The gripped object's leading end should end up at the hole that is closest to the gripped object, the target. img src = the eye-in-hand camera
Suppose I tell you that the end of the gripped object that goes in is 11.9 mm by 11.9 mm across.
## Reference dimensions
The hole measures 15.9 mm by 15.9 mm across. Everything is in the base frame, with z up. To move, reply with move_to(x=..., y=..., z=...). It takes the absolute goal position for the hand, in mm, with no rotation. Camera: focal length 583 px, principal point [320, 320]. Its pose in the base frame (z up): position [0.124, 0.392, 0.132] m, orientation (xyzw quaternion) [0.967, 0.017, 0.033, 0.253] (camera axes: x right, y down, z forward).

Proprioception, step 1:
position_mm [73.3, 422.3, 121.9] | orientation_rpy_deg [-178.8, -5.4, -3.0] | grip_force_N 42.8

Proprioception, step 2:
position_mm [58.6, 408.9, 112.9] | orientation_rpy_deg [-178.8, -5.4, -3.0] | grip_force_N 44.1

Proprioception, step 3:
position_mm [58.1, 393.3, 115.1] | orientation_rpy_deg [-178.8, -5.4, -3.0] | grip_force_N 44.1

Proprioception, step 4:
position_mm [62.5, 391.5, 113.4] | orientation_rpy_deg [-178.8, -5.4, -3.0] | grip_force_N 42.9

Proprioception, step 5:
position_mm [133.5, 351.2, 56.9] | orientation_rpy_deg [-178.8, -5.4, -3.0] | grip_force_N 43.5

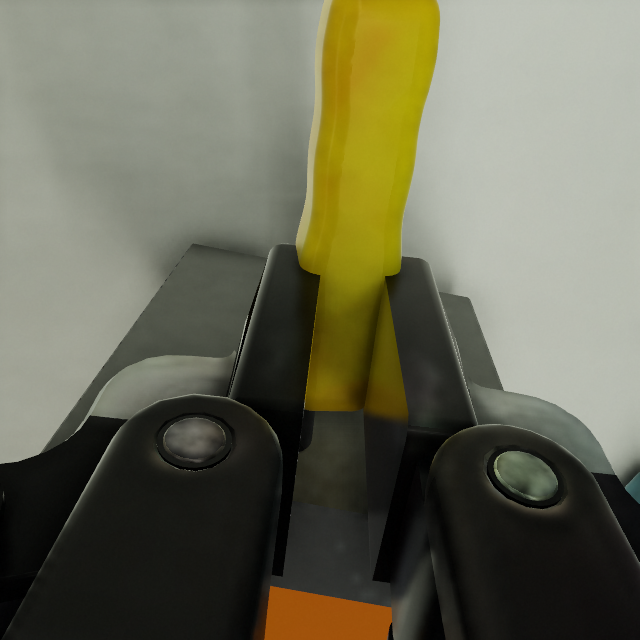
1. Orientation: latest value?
[-178.8, -5.4, -3.0]

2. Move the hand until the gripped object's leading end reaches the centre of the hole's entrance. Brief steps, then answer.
Now at [133.5, 351.2, 56.9]
Move by [-9.7, -3.8, -0.4]
x: 133.5 - 9.7 = 123.8
y: 351.2 - 3.8 = 347.4
z: 56.9 - 0.4 = 56.5
Final answer: move_to(x=123.8, y=347.4, z=56.5)

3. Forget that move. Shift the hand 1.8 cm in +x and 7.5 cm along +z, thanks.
move_to(x=151.5, y=351.2, z=131.9)
